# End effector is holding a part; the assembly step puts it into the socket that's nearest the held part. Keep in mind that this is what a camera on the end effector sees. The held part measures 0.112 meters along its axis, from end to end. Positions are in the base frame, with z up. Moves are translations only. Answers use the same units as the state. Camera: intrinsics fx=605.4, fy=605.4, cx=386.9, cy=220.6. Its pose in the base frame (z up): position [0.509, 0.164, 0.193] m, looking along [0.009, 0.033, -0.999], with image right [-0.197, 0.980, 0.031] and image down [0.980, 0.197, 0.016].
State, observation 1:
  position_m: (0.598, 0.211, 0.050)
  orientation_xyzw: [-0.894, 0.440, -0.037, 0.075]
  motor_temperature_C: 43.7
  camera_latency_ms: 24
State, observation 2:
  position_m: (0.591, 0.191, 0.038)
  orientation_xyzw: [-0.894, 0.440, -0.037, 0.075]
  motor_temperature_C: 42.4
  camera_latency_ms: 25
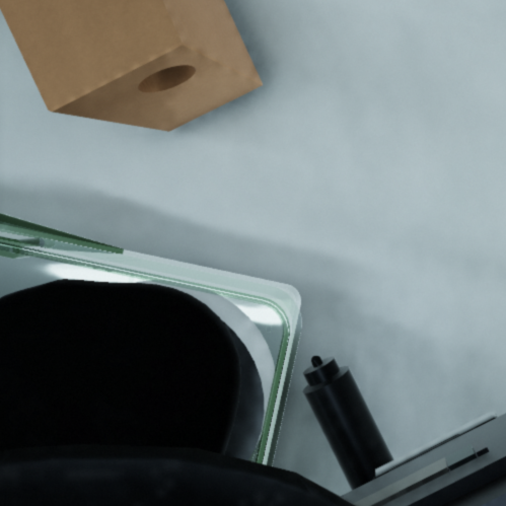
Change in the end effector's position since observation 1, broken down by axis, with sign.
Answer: (-0.007, -0.020, -0.012)
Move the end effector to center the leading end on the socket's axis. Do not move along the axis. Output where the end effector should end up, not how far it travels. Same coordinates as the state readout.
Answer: (0.593, 0.189, 0.044)
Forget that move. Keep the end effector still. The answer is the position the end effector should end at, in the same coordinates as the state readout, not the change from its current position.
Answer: (0.591, 0.191, 0.038)
